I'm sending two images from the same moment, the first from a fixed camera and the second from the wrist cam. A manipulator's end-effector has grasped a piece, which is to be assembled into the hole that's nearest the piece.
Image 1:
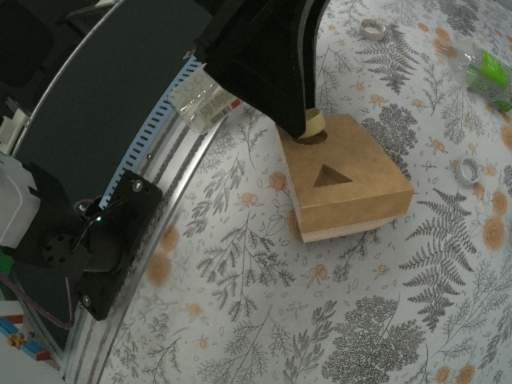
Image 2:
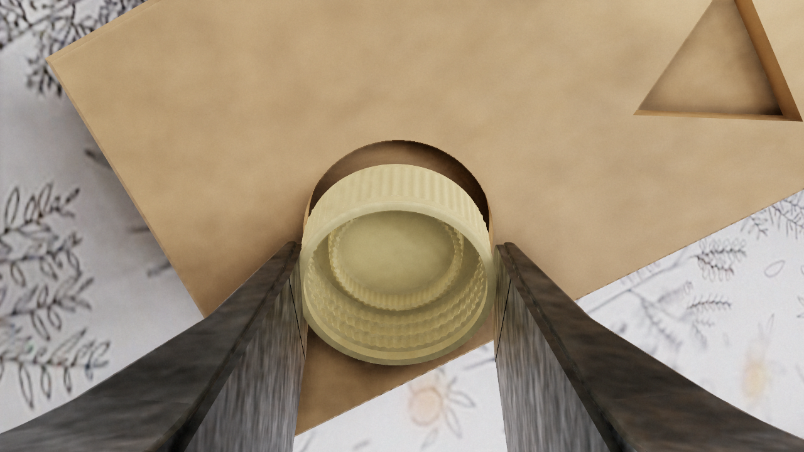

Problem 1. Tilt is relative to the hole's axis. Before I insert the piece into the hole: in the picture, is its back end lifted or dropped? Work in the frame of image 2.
Dropped
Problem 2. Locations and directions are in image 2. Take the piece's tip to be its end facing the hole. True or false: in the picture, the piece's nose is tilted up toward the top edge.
True
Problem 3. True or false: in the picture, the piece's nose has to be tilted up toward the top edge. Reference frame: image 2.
False
